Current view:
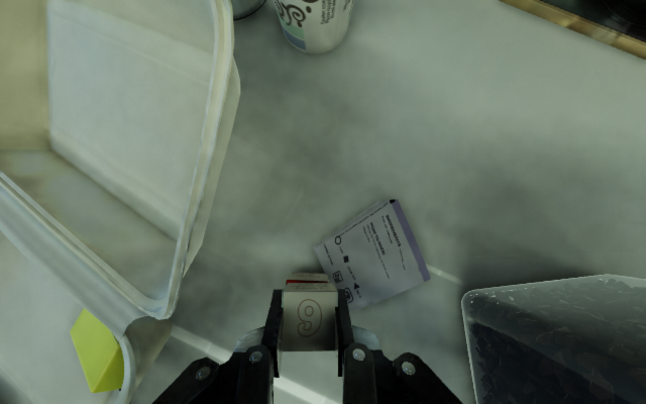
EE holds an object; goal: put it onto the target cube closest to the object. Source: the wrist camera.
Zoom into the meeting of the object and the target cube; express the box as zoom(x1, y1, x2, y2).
zoom(260, 240, 370, 350)
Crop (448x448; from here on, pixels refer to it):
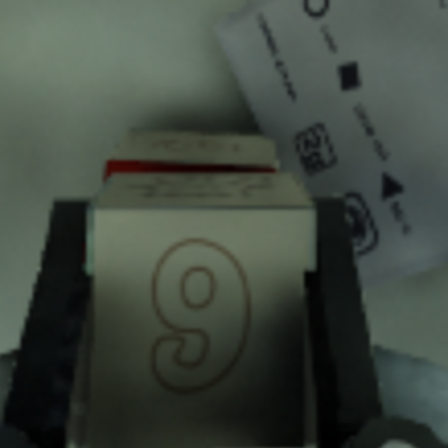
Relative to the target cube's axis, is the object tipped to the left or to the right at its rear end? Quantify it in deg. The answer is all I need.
right, 1°
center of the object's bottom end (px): [203, 270]
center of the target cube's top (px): [187, 255]
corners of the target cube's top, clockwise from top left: [104, 159], [279, 165], [272, 354], [93, 347]
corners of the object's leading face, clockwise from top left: [111, 173], [297, 172], [298, 370], [105, 372]
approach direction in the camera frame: [-0.01, 0.12, 0.99]
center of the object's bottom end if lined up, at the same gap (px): [185, 268]
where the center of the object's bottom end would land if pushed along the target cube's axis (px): [205, 257]
